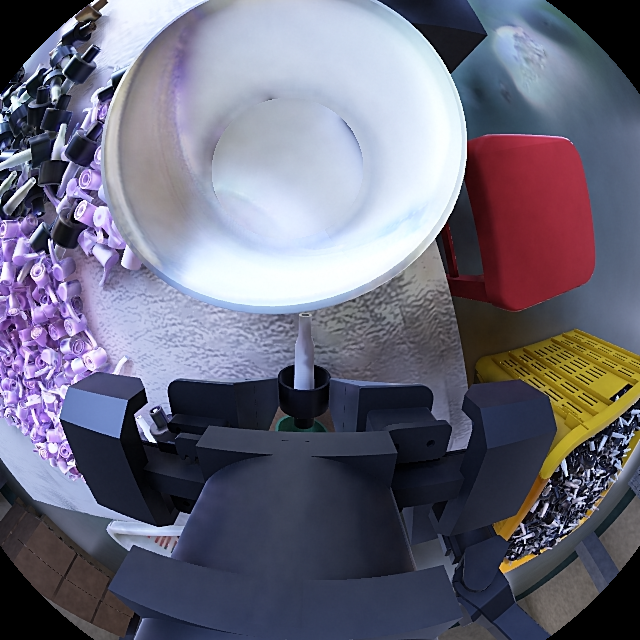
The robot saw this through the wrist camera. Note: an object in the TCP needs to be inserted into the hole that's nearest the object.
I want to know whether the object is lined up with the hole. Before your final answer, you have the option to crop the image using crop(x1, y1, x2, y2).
crop(250, 300, 440, 490)
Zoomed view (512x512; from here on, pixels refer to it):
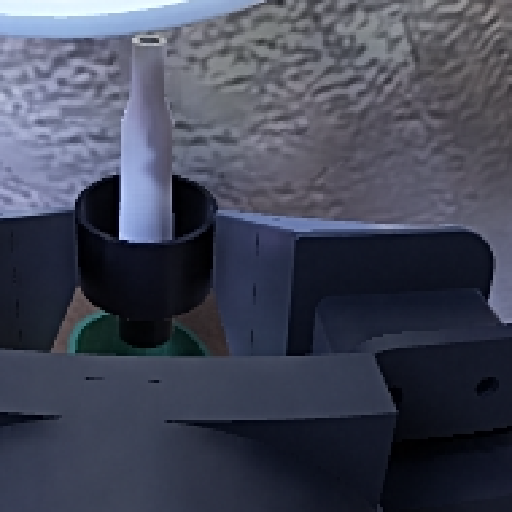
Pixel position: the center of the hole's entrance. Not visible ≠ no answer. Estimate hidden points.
(142, 355)
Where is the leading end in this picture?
(145, 329)
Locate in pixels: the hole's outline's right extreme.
(207, 373)
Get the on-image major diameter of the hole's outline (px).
134
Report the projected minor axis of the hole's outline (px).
86
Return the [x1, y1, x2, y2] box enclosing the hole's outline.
[75, 312, 207, 403]
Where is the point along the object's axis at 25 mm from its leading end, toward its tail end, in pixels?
(145, 244)
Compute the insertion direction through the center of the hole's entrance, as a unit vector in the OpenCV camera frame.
[-0.24, 0.92, 0.30]
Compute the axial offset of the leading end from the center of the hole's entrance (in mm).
6.7
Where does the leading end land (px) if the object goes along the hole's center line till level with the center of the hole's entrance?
(139, 349)
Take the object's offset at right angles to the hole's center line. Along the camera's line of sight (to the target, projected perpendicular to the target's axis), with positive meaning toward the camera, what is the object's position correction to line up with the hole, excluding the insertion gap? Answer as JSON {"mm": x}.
{"mm": 1.8}
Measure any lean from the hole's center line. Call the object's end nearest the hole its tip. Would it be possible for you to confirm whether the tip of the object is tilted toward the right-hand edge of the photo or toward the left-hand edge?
It is tilted toward the right-hand edge.
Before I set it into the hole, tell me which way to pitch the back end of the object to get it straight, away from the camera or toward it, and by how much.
Away from the camera by 3.3°
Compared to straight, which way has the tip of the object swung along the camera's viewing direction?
Away from the camera
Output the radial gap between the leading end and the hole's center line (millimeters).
2.0
